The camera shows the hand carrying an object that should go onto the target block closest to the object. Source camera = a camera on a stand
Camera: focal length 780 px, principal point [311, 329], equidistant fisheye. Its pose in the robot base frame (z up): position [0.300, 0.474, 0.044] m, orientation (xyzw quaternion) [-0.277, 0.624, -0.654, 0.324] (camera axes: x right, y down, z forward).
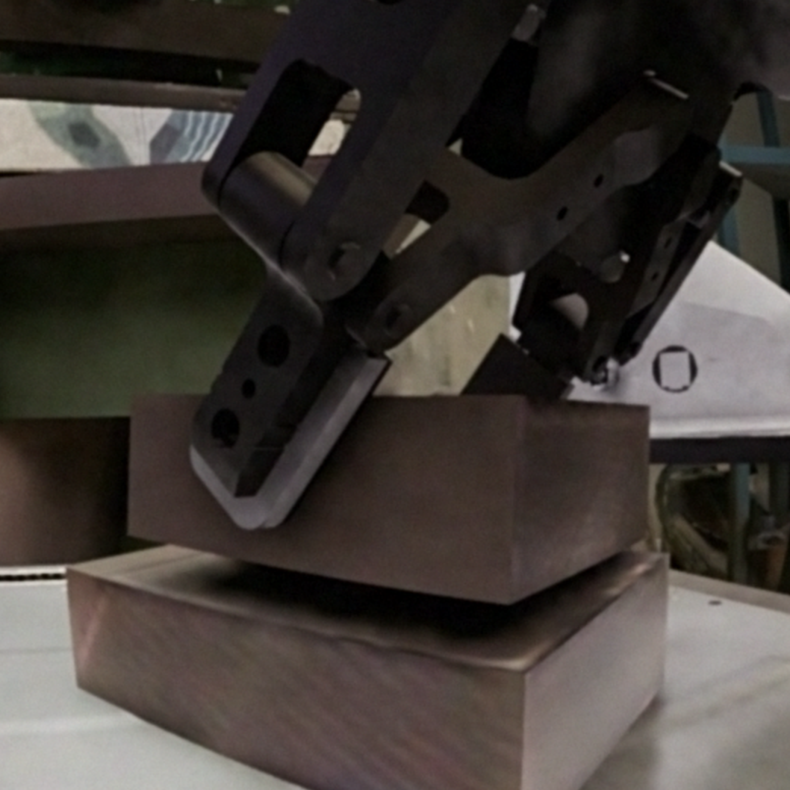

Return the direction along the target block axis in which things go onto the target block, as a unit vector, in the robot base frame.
[0.00, 0.00, -1.00]

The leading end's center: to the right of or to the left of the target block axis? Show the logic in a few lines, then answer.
Leading end at [387, 542], target block at [356, 570]
Gap along the axis ≈ 6.4 mm
Pushed straight on, it lands at [388, 571]
Its miss has a component of 32.1 px to the right
Scale that way ≈ 4.69 px/mm
Offset = 32.1 / 4.69 = 6.8 mm
So: right

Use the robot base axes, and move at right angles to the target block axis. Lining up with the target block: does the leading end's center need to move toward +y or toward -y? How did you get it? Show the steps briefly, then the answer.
Move to the right ≈ -6.8 mm, along [-0.69, -0.73, 0.00]
Move further from the camera ≈ 2.4 mm, along [0.73, -0.69, 0.00]
y: -6.8 × -0.73 + 2.4 × -0.69 = 3.3 mm
So: +y

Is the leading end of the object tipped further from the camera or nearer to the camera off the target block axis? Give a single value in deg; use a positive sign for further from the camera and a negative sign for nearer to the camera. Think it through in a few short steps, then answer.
If it were straight, the object would be seen about 78° from end-on
It's seen about 81° from end-on
Its upper end leans 81 - 78 = 3° further from the camera, so its leading end points nearer to the camera
So: -3

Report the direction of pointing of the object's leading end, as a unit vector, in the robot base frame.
[0.01, 0.08, -1.00]

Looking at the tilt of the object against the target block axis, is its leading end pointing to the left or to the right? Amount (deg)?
left, 4°

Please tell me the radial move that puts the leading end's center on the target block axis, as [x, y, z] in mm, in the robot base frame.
[6.4, 3.3, 0.0]
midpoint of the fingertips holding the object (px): [361, 490]
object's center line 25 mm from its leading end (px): [391, 424]
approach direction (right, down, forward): [0.04, 1.00, -0.07]
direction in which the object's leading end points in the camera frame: [-0.03, 0.99, -0.11]
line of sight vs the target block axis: 76°
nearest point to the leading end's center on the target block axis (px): [355, 541]
